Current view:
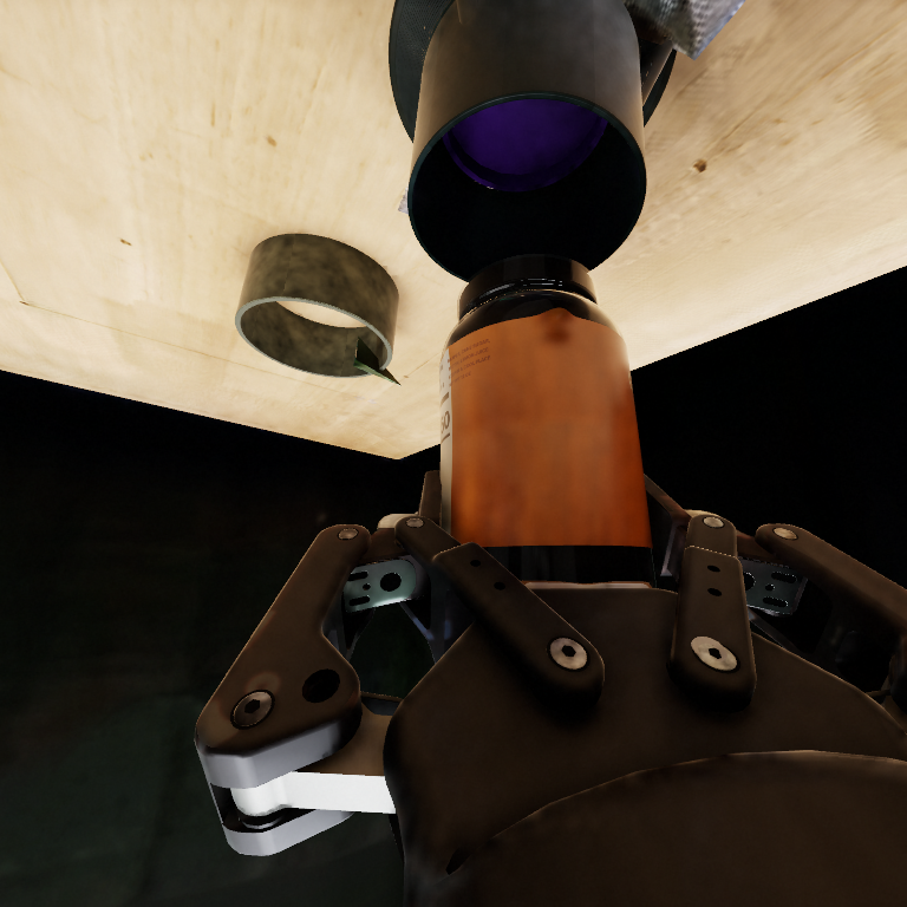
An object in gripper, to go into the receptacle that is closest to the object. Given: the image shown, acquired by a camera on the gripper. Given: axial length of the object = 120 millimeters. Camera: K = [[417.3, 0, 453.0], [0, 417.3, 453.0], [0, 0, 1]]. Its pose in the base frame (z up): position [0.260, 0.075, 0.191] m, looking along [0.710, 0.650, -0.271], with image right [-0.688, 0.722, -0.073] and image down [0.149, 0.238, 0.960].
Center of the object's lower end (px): (525,303)
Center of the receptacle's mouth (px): (521,218)
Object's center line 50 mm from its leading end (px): (531,417)
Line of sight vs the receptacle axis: 45°
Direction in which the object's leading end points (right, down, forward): [0.00, -0.96, 0.27]
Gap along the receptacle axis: 12 mm
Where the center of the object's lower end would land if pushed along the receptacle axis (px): (525,278)
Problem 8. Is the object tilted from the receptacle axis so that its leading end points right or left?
Left
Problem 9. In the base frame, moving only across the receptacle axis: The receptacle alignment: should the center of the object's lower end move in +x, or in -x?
-x
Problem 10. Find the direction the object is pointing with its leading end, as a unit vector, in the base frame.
[0.05, -0.06, -1.00]
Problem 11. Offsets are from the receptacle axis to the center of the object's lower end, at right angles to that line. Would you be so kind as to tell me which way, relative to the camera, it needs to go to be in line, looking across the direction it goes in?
Toward the camera
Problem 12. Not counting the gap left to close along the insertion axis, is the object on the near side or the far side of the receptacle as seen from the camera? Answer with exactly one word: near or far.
far
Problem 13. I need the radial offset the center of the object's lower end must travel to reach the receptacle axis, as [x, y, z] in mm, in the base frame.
[-17.5, -25.9, 0.0]
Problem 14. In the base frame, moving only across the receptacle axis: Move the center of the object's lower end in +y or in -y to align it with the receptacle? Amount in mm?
-y, 26 mm
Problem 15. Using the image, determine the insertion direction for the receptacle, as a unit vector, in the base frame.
[0.00, 0.00, -1.00]
